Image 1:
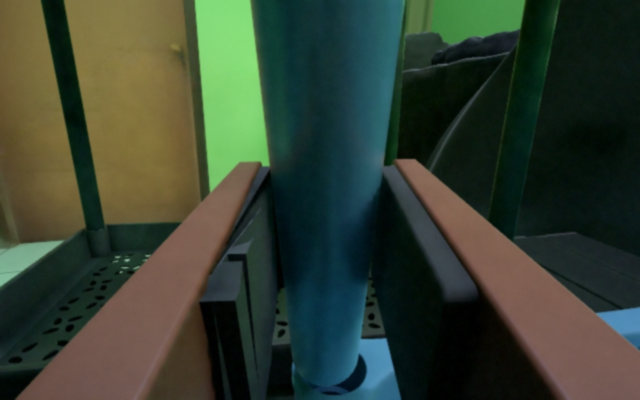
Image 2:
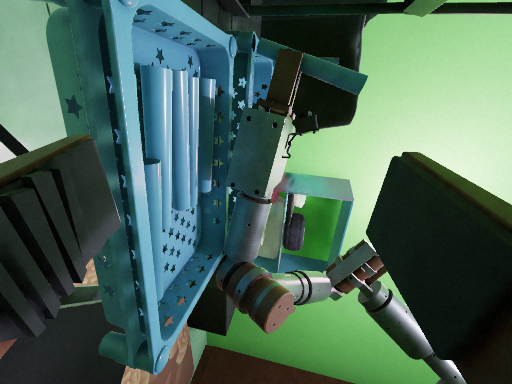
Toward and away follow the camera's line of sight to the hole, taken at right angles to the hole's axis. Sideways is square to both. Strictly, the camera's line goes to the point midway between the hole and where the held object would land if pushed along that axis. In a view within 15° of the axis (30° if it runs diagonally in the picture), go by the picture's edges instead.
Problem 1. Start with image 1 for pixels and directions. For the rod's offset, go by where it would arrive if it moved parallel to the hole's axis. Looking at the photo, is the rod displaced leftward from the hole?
Yes

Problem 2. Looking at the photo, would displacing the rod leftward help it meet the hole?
No

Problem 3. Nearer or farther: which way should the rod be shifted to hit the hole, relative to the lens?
Farther

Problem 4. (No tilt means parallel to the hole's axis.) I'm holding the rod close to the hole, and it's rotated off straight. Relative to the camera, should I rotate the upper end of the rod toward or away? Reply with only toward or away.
away

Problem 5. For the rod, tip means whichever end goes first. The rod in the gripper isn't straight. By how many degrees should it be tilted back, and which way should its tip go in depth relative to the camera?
17°, tip toward the camera

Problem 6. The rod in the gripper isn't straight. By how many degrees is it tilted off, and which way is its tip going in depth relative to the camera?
17°, tip away from the camera
